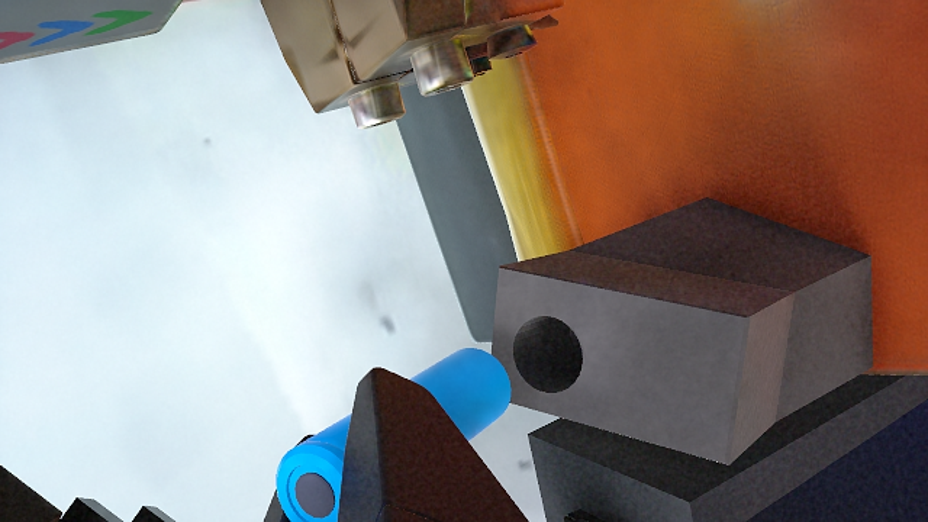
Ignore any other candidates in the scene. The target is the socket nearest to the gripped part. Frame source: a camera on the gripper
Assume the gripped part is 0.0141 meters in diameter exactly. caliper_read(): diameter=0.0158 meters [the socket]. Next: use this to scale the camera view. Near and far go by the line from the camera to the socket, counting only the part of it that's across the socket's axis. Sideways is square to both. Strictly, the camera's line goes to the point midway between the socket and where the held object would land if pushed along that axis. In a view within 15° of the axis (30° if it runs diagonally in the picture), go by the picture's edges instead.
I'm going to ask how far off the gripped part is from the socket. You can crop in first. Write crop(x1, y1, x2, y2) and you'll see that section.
crop(400, 220, 620, 440)
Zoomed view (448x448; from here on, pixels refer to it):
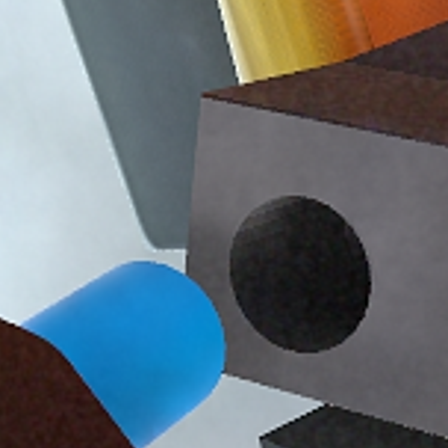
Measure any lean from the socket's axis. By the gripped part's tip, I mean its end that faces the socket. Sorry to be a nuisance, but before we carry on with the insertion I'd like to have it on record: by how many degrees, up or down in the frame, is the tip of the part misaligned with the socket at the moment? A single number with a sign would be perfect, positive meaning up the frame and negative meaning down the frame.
+6°
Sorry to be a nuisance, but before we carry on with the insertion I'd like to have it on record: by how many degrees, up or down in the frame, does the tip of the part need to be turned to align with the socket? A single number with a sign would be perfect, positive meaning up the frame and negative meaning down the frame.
-6°
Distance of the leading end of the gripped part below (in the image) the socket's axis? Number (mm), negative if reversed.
0.2
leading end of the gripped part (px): (156, 335)
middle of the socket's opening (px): (298, 274)
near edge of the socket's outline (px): (363, 247)
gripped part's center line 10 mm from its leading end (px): (104, 371)
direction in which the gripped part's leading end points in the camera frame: [0.46, -0.20, 0.87]
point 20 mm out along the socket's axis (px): (197, 316)
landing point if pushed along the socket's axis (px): (293, 278)
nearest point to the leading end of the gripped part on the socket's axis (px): (162, 330)
